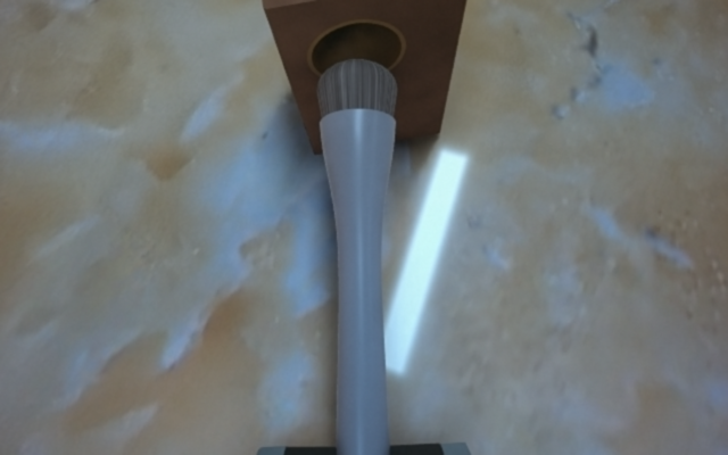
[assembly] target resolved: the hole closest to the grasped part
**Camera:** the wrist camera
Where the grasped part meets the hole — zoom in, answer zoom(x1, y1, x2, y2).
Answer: zoom(130, 0, 580, 450)
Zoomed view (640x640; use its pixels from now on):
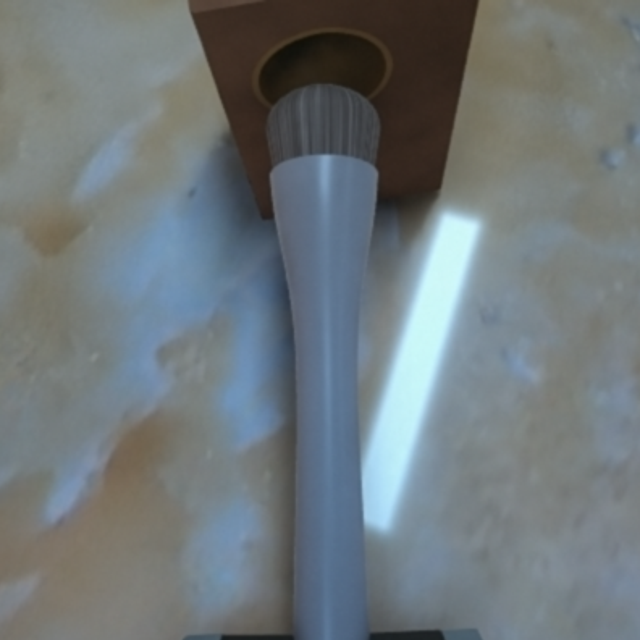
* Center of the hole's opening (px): [322, 77]
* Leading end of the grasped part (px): [322, 92]
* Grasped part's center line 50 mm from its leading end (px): [328, 429]
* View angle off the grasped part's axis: 60 degrees
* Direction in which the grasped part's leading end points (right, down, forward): [-0.02, -0.99, 0.16]
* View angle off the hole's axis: 49 degrees
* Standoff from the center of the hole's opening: 0.7 mm
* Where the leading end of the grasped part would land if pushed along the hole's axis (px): [321, 88]
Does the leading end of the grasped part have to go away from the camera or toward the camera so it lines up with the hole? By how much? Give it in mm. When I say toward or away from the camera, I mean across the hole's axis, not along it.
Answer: Toward, 2.4 mm
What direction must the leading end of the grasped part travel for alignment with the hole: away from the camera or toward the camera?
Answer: Toward
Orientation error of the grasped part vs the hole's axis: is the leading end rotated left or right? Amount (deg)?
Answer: Right, 9 degrees
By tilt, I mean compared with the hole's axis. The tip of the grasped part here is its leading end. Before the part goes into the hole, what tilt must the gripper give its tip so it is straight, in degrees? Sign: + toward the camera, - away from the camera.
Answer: -10°
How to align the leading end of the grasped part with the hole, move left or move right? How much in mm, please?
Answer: Right, 0.5 mm
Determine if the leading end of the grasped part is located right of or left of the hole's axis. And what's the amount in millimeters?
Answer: Left, 0.5 mm
